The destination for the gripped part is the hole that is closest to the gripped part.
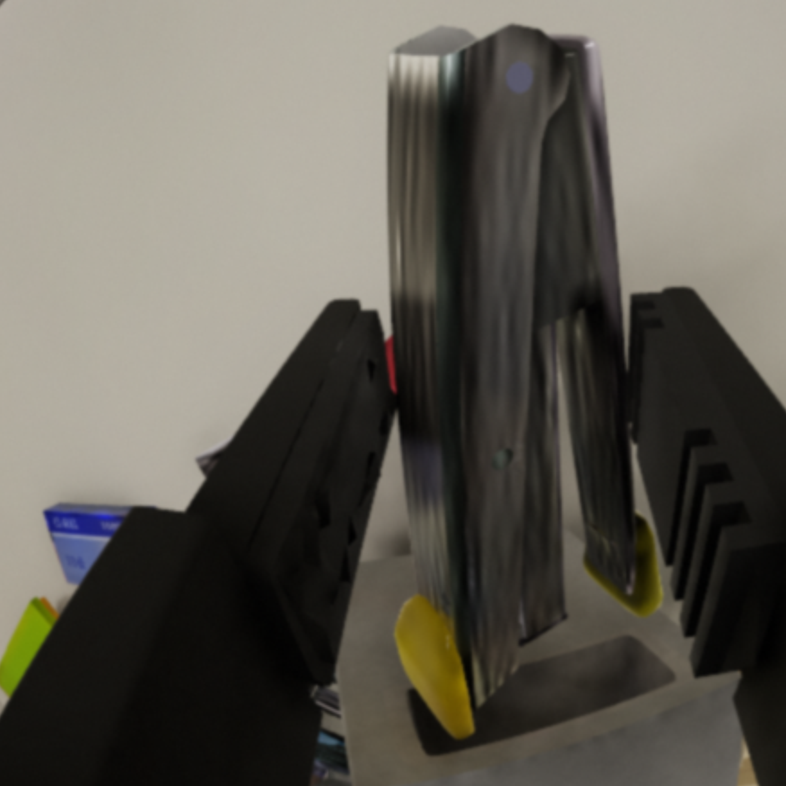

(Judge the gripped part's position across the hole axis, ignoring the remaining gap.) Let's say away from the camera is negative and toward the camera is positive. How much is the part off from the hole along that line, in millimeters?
-2.5 mm
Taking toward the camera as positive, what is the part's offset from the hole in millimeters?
-2.5 mm
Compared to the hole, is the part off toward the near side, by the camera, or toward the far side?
Toward the far side, 2.5 mm.
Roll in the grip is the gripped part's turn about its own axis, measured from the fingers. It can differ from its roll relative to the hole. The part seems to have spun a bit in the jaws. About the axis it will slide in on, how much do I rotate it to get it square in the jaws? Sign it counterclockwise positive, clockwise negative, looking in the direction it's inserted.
-33°
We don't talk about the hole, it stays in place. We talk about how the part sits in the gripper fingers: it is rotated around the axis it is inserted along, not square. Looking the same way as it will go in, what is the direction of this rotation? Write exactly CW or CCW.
CCW
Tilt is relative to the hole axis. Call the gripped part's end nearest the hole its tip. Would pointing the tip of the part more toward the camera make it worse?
No
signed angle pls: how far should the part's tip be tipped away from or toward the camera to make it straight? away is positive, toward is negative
-24°
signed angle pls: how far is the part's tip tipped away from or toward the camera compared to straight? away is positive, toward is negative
+24°
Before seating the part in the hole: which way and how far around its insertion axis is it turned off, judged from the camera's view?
counterclockwise 14°
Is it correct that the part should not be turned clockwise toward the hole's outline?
No
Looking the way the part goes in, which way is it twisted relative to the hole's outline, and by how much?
Counterclockwise, 14°
